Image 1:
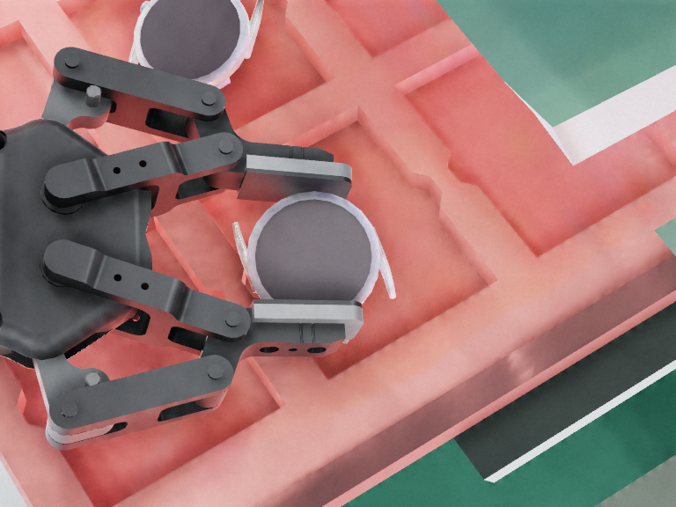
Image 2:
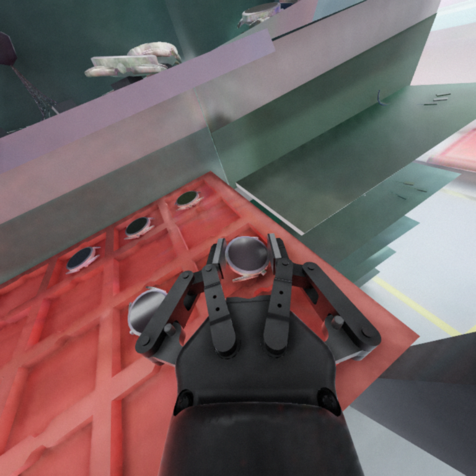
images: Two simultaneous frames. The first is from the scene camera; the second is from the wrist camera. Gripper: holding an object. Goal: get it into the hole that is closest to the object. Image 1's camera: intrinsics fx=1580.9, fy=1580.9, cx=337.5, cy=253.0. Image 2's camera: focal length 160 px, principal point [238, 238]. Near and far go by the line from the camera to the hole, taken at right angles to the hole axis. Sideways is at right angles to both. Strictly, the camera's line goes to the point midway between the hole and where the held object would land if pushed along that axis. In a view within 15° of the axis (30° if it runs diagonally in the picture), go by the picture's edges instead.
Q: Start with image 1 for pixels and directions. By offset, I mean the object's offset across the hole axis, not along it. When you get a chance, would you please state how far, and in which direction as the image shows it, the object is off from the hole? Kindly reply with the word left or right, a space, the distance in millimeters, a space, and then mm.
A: left 10.5 mm

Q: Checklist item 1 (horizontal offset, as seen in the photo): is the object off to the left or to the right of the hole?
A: Left

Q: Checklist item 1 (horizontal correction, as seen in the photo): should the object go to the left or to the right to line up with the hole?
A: Right

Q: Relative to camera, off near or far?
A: Near

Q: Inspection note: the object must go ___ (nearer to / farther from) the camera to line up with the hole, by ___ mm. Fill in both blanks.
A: Farther from, 17.7 mm

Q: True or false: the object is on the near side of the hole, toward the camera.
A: True

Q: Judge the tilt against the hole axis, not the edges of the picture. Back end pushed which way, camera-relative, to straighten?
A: Away from the camera.
